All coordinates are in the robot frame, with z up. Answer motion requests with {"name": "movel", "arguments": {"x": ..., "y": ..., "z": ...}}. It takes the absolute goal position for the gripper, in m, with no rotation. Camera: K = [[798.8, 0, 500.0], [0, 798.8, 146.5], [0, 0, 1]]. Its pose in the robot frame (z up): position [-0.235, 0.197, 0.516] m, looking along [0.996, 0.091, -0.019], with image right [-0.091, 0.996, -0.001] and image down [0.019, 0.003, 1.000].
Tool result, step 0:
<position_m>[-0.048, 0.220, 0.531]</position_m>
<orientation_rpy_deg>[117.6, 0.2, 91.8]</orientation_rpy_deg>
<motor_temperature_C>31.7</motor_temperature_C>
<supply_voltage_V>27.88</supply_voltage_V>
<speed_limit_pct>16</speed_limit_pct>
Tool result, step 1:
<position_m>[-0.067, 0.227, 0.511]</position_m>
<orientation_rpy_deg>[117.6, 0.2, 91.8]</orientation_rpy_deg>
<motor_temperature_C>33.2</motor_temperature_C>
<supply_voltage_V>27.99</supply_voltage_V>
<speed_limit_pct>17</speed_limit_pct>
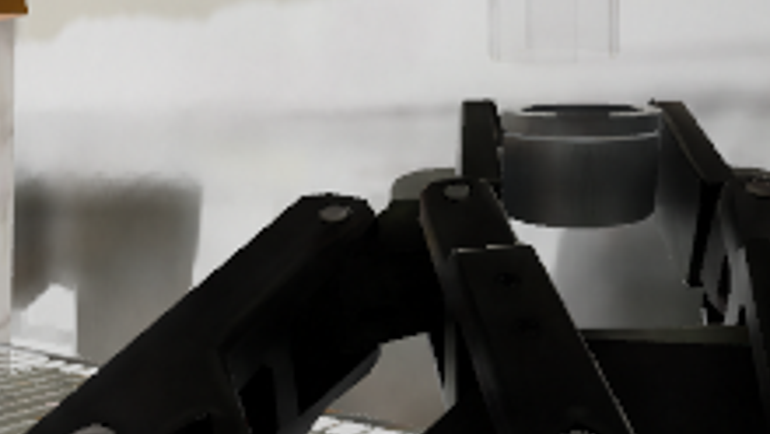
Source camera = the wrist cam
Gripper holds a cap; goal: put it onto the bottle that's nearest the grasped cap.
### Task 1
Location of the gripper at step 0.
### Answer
[-0.048, 0.220, 0.531]

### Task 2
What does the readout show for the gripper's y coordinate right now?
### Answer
0.227 m

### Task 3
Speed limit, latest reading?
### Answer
17%
